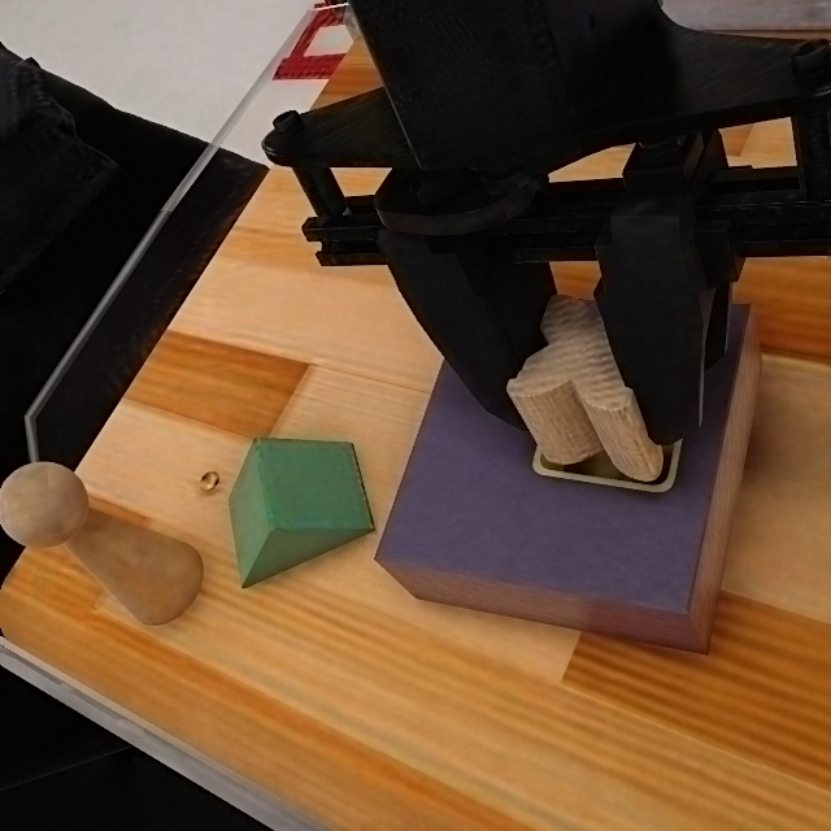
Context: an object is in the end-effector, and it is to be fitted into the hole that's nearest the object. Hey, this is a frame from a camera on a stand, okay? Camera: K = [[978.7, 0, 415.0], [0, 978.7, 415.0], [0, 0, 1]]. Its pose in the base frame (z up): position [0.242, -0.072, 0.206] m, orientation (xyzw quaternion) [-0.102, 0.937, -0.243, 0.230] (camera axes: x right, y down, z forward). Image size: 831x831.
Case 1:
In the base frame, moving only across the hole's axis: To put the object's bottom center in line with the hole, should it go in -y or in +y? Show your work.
Move right ≈ -0.5 mm, along [-0.84, -0.54, 0.00]
Move away from the camera ≈ 5.9 mm, along [0.54, -0.84, 0.00]
y: -0.5 × -0.54 + 5.9 × -0.84 = -4.7 mm
Answer: -y

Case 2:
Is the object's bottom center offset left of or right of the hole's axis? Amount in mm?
0.5 mm right

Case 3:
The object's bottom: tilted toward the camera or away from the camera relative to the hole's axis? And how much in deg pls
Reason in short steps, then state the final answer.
Bottom at (617,421)
20 mm back along its center line: (590,362)
If it were straight, that would be at (593,368)
The difference has a component of 7.3 px away from the camera
At about 4.22 px/mm, that's 7.3 / 4.22 = 1.7 mm
Its back end leans asin(1.7 / 20) = 5° that way, so its bottom points toward the camera
Answer: 5° toward

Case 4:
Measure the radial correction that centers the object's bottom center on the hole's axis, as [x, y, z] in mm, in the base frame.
[3.6, -4.7, 0.0]

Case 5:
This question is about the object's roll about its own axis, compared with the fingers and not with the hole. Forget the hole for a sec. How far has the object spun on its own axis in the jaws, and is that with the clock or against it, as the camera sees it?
3 degrees with the clock

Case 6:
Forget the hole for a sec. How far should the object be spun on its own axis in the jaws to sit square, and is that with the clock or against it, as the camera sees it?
3 degrees against the clock

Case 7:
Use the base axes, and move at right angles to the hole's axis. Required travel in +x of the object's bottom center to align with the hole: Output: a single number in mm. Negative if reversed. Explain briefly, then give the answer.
Move right ≈ -0.5 mm, along [-0.84, -0.54, 0.00]
Move away from the camera ≈ 5.9 mm, along [0.54, -0.84, 0.00]
x: -0.5 × -0.84 + 5.9 × 0.54 = 3.6 mm
Answer: 3.6

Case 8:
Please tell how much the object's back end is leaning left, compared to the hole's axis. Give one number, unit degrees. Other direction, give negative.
0

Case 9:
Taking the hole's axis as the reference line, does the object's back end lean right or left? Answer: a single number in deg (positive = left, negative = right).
0

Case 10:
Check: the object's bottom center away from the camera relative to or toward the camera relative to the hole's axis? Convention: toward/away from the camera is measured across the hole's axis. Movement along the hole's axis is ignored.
toward

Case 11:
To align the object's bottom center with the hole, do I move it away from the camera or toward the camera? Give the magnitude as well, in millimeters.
5.9 mm away

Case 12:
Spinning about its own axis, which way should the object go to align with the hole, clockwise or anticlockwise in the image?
It should go anticlockwise.

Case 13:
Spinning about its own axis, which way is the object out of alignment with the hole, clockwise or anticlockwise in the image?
It's out clockwise.

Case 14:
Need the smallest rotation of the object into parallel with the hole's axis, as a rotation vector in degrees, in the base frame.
[-4, -3, 0]
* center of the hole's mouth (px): (613,419)
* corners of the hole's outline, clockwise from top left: (567,360), (692,367), (665,486), (536,471)
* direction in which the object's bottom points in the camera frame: [0.41, 0.56, 0.72]
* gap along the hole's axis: 8.2 mm
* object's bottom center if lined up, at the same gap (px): (605,400)
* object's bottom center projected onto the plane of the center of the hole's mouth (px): (625,440)
